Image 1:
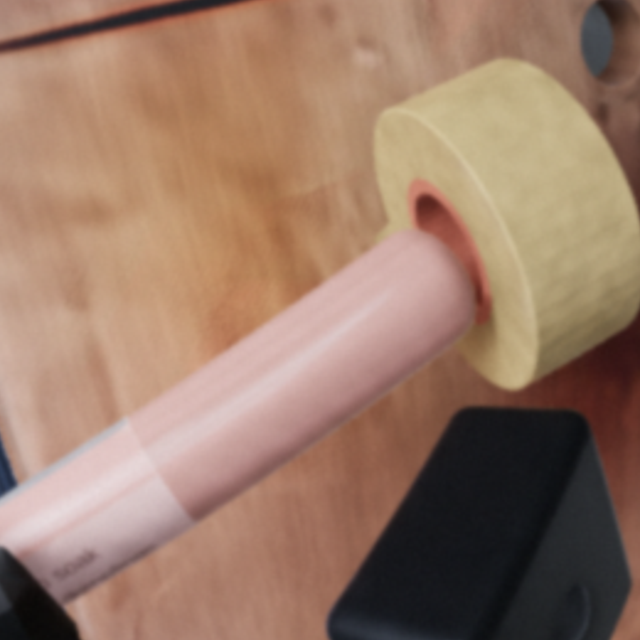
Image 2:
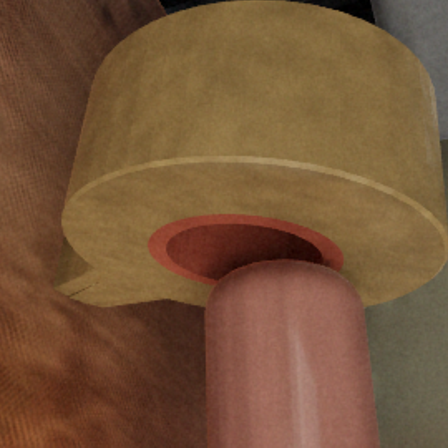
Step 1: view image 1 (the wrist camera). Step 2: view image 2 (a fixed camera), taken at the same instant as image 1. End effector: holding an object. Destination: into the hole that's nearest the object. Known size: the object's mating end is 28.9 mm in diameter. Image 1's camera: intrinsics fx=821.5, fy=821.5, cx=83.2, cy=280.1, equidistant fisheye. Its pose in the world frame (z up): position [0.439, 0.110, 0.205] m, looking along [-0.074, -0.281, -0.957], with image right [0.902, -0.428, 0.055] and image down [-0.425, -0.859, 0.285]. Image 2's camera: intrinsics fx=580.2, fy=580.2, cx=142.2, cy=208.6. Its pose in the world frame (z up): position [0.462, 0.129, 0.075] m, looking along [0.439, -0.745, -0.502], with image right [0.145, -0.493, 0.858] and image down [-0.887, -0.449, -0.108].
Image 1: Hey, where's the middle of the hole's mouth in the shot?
[447, 252]

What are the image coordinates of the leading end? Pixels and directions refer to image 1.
[454, 264]

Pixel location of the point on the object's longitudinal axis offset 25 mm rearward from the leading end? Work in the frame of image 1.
[371, 326]

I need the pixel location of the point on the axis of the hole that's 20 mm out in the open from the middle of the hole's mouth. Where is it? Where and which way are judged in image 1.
[377, 288]

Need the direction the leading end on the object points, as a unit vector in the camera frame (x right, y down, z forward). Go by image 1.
[0.82, -0.56, -0.06]

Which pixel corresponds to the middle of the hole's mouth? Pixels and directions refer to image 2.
[242, 257]

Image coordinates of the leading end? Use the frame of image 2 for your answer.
[279, 265]

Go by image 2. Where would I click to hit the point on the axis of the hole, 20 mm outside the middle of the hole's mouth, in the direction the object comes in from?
[235, 356]

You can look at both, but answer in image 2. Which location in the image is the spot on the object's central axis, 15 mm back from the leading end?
[284, 344]

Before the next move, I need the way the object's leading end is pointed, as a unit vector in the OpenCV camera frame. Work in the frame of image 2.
[0.02, -0.93, 0.35]

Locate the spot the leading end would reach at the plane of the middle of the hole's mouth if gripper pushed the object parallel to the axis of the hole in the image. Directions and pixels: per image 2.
[279, 255]

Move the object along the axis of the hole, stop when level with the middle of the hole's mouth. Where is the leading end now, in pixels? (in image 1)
[462, 260]

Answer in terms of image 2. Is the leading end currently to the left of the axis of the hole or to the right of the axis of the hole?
Right

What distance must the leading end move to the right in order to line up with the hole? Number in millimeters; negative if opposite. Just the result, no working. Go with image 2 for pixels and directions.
-7.1

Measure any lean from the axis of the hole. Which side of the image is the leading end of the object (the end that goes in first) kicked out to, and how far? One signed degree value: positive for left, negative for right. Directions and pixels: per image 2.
6°

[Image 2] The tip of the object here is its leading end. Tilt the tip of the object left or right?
Right

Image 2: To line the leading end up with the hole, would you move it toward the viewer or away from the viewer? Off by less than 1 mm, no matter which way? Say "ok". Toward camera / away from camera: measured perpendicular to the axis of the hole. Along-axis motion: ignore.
Away

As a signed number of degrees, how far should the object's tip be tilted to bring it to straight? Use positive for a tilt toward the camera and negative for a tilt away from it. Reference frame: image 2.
-7°

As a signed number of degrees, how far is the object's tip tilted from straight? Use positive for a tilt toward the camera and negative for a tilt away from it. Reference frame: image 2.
+7°

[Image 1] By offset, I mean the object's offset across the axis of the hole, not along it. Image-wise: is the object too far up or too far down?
Too far down

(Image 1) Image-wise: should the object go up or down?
Up
